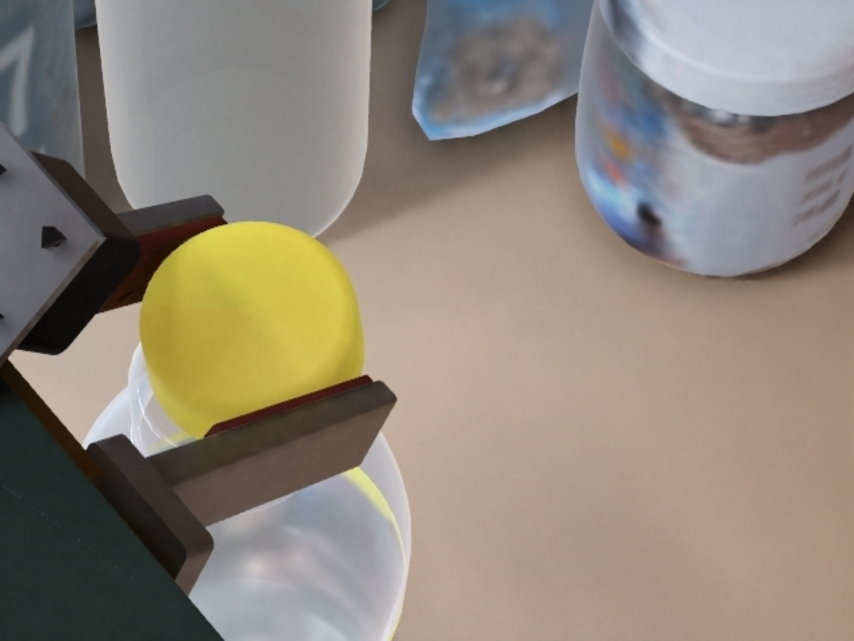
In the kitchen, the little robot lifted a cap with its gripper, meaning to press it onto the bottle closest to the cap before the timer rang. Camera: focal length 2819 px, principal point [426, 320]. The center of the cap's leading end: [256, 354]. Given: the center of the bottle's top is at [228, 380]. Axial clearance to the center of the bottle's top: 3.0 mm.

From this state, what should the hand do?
Swing the cap's rear end 4.4 deg right and 2.9 deg away from the camera, pivoting on its leading end. Shift the cap 5 mm left and 3 mm towards the camera. Then slide it straight on.
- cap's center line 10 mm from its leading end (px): [250, 330]
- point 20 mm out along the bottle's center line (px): [225, 325]
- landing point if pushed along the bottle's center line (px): [256, 362]
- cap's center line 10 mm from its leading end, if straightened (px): [255, 327]
